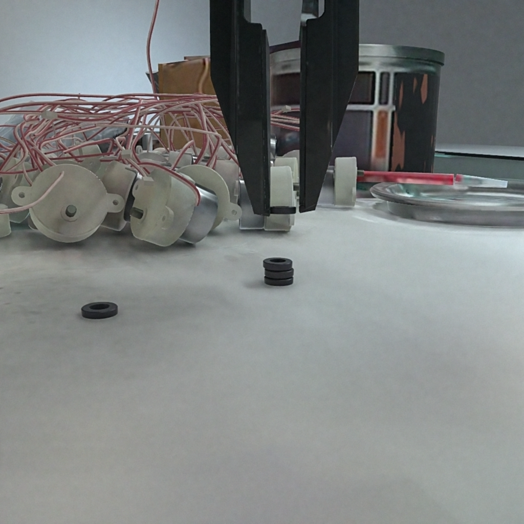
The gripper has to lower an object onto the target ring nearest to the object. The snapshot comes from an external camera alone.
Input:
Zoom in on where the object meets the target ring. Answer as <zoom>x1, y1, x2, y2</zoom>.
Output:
<zoom>210, 200, 320, 310</zoom>
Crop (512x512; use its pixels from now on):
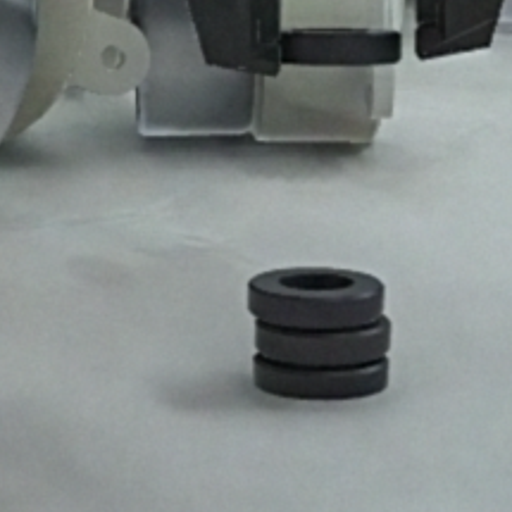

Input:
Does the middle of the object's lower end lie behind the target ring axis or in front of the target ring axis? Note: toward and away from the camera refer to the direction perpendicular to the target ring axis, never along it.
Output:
In front

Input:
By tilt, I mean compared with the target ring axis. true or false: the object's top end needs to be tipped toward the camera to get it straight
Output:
true

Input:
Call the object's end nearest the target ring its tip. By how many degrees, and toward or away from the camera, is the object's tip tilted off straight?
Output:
5 degrees, toward the camera.

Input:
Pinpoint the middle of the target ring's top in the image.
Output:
(316, 281)

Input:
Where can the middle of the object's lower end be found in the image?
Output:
(330, 62)

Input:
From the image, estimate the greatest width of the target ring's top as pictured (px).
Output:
138 px

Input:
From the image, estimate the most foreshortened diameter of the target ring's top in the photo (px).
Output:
31 px

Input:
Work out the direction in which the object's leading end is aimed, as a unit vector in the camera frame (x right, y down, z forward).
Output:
[-0.01, 0.99, 0.13]

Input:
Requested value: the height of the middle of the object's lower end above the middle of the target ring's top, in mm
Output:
15.5 mm

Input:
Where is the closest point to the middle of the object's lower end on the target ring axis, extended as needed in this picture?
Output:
(319, 57)

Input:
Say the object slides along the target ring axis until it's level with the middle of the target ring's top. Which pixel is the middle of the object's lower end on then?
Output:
(326, 289)
